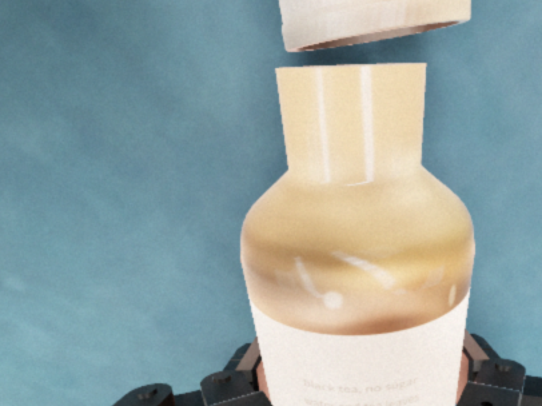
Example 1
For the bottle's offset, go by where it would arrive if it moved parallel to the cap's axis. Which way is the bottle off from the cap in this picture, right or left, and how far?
Left, 6 mm
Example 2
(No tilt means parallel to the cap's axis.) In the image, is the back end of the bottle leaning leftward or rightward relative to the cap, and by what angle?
Leftward, 6°
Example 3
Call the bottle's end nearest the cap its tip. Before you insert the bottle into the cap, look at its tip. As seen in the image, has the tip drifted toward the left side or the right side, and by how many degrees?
The right side, 6 degrees
